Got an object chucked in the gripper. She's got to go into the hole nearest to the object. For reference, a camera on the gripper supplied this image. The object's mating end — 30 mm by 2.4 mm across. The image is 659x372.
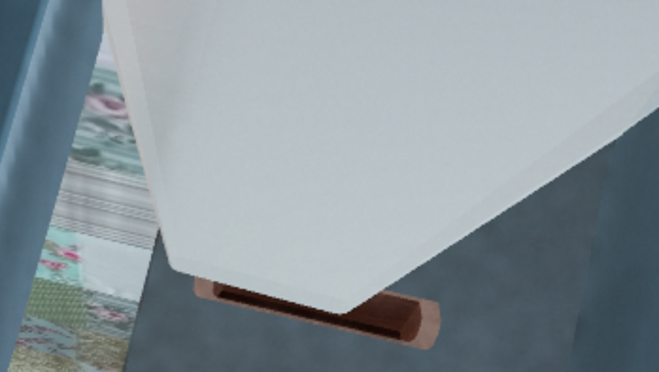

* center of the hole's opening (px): (317, 299)
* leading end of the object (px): (258, 285)
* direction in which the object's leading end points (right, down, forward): [0.06, 0.00, 1.00]
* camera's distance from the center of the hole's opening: 25.5 cm
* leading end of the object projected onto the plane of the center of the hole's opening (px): (257, 290)
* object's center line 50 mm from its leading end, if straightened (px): (280, 190)
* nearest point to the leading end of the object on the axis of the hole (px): (319, 294)

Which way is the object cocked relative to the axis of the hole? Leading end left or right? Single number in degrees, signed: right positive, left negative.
1

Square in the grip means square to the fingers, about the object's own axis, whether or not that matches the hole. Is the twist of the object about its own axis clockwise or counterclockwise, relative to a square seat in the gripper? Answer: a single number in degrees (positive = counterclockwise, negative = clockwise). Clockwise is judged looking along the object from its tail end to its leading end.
-1

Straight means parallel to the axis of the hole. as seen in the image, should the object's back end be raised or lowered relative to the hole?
it should be raised.

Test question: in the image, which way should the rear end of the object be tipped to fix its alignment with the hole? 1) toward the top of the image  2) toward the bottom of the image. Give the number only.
1

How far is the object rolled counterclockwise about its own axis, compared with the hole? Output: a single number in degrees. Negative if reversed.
-2

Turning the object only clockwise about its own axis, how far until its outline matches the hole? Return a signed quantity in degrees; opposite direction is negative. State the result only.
-2

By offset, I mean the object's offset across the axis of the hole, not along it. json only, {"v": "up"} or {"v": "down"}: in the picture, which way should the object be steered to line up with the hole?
{"v": "down"}

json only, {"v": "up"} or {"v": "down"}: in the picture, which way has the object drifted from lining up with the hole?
{"v": "up"}
